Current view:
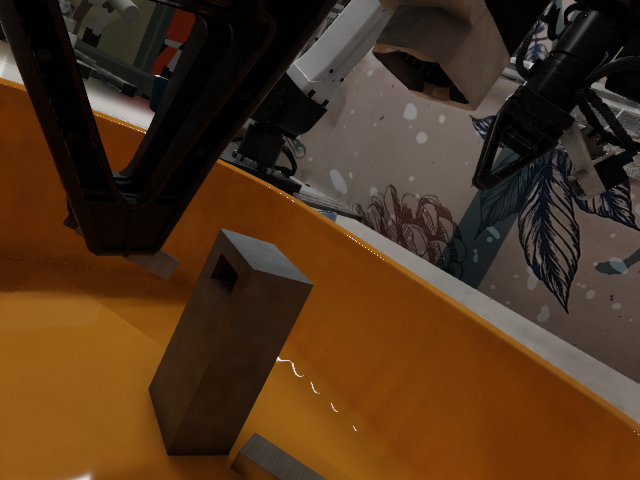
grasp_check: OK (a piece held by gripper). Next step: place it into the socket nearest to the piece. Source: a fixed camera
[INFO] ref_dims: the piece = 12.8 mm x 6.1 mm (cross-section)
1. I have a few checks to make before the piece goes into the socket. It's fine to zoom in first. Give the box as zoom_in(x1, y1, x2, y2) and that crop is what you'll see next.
zoom_in(100, 190, 240, 330)
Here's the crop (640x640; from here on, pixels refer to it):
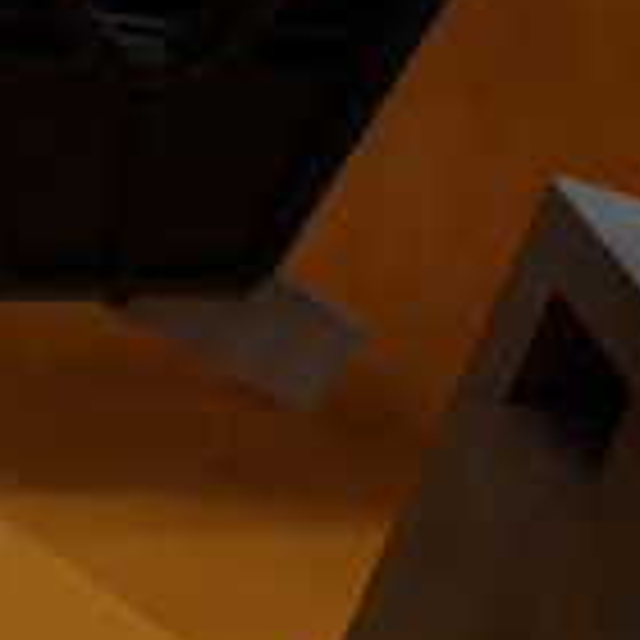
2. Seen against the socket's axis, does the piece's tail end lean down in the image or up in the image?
up
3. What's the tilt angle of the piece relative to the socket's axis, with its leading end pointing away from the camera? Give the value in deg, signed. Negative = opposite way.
8
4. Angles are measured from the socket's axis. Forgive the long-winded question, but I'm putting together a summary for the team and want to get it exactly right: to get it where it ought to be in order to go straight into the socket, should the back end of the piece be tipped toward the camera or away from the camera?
Away
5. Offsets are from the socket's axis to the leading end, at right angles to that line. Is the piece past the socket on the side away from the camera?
Yes
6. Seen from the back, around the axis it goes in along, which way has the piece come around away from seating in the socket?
Counterclockwise
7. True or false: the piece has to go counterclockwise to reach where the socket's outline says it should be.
False.
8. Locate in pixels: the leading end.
(295, 342)
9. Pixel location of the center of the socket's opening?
(566, 397)
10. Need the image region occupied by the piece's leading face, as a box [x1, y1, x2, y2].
[229, 277, 365, 413]
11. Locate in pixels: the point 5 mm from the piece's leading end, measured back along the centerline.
(226, 305)
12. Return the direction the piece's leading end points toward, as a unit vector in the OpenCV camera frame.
[0.61, 0.47, 0.64]
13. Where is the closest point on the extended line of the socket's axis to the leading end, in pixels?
(351, 344)
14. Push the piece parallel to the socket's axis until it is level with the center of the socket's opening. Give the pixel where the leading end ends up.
(503, 392)
